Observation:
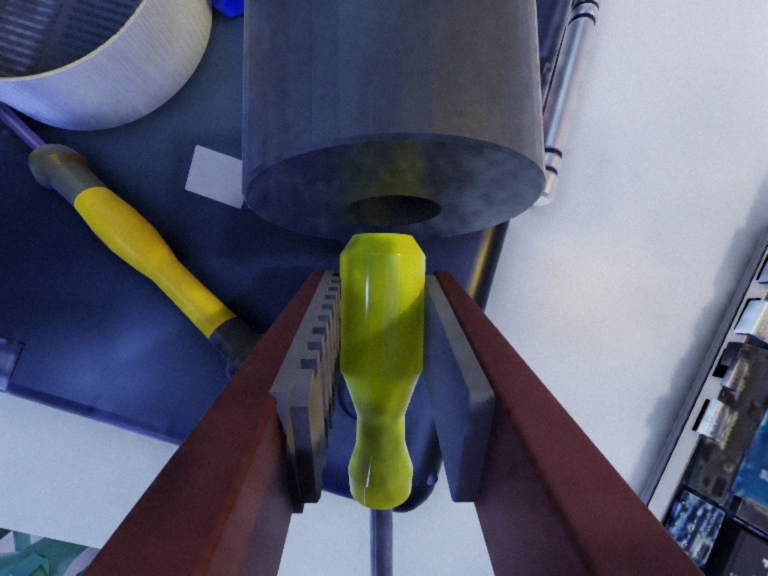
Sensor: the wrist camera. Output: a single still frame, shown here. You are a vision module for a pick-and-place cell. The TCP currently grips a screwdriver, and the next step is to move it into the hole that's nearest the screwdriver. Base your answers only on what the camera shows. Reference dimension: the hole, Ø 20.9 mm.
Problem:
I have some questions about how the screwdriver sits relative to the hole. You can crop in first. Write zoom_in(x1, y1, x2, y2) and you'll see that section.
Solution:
zoom_in(100, 90, 560, 550)
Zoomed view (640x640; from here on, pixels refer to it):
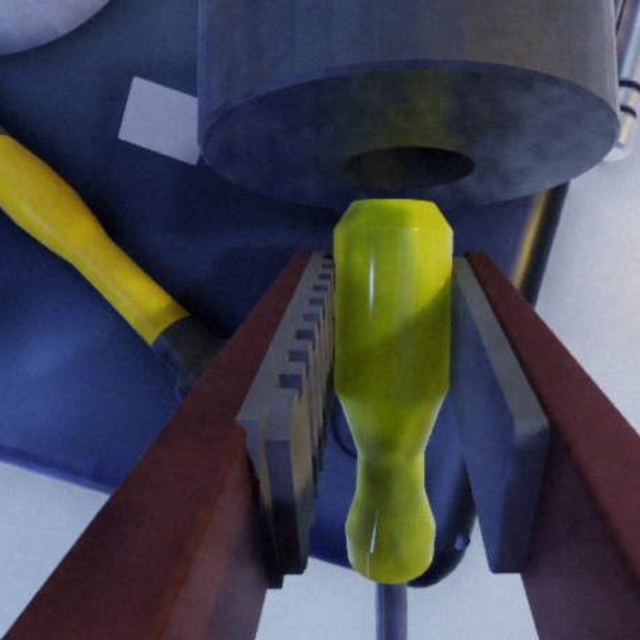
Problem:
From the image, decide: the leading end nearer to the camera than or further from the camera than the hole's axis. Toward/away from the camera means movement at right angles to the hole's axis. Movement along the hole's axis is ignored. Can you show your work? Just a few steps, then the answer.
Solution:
Leading end at [393, 202], hole at [406, 171]
Gap along the axis ≈ 4.6 mm
Pushed straight in, it lands at [392, 174]
Its miss has a component of 3.3 px further from the camera
Scale that way ≈ 1.94 px/mm
Offset = 3.3 / 1.94 = 1.7 mm
So: further
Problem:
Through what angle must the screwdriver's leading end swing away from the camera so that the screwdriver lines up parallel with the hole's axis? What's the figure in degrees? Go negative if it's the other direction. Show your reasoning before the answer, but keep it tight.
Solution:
Leading end at [393, 202]
50 mm back along its center line: [391, 507]
If it were straight, that would be at [399, 529]
The difference has a component of 19.1 px further from the camera
At about 3.09 px/mm, that's 19.1 / 3.09 = 6.2 mm
Its rear end leans asin(6.2 / 50) = 7° that way, so its leading end points nearer to the camera
So: 7
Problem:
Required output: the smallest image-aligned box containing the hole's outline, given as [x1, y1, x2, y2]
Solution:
[338, 146, 474, 188]
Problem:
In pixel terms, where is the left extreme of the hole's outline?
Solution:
[339, 172]
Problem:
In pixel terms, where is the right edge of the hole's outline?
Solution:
[474, 169]
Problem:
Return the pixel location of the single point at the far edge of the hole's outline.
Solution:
[405, 189]
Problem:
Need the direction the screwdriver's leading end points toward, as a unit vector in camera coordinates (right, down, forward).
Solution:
[0.01, -1.00, -0.05]
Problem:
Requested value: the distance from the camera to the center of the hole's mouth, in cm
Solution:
6.9 cm
